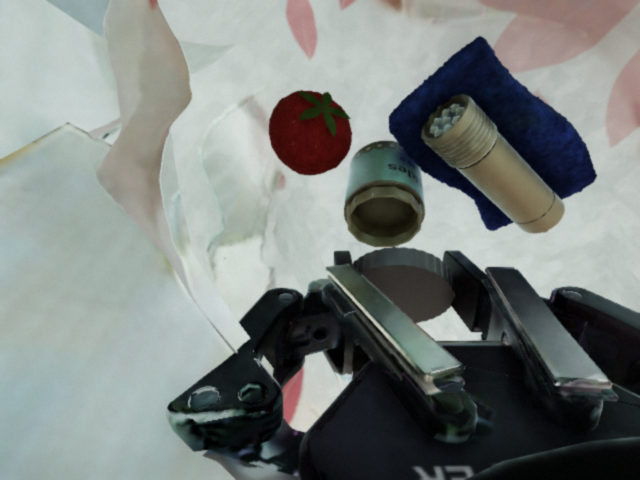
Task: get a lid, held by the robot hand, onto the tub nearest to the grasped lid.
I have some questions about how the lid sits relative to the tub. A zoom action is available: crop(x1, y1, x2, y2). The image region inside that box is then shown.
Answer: crop(300, 160, 520, 380)
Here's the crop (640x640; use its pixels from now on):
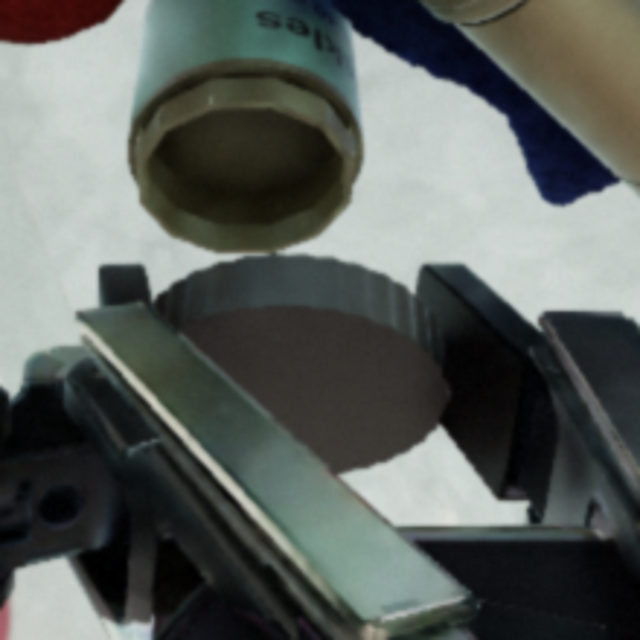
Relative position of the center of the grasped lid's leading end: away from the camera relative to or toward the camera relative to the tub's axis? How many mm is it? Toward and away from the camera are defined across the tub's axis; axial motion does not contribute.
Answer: toward, 3.7 mm
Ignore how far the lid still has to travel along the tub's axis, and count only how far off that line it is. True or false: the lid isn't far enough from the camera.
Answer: True
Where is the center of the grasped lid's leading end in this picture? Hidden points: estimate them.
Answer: [284, 350]
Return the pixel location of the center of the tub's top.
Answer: [243, 185]
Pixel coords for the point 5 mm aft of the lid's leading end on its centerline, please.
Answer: [285, 375]
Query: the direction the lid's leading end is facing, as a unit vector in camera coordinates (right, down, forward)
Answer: [0.14, -0.74, 0.66]
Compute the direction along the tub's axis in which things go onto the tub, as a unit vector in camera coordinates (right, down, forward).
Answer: [0.13, -0.74, 0.66]
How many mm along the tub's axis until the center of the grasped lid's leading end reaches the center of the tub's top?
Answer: 42.1 mm
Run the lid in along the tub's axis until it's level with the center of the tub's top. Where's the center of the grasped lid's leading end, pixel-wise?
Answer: [280, 170]
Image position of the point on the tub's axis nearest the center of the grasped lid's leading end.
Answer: [241, 362]
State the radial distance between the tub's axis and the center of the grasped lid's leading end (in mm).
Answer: 8.1 mm
